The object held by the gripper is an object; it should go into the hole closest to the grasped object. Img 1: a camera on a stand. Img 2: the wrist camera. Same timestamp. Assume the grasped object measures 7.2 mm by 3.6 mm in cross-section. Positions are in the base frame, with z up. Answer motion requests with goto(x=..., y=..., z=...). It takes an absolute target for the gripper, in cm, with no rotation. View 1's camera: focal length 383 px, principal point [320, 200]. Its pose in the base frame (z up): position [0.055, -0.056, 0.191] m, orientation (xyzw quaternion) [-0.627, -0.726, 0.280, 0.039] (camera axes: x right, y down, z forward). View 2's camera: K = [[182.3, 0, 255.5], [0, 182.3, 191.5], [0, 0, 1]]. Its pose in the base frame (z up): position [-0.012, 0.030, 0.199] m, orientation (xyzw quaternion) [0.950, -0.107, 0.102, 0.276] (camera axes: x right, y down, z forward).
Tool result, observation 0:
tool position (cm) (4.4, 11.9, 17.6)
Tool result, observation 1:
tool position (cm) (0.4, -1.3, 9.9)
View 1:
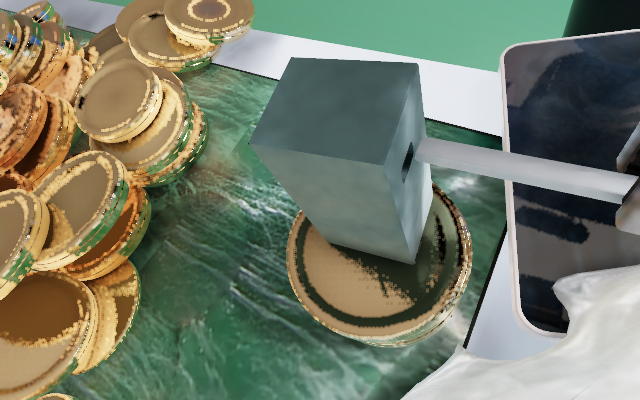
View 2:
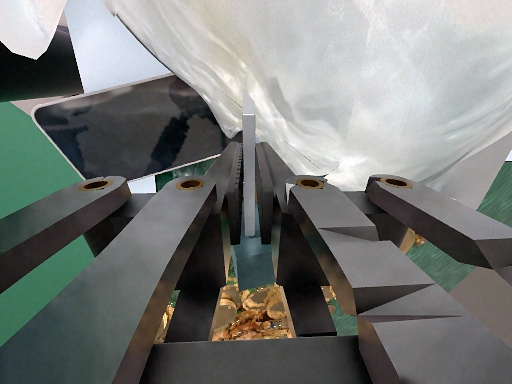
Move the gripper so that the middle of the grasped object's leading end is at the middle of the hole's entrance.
goto(x=0.8, y=-1.5, z=9.8)
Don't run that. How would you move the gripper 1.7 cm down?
goto(x=0.4, y=-1.3, z=8.2)
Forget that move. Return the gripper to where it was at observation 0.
goto(x=4.4, y=11.9, z=17.6)
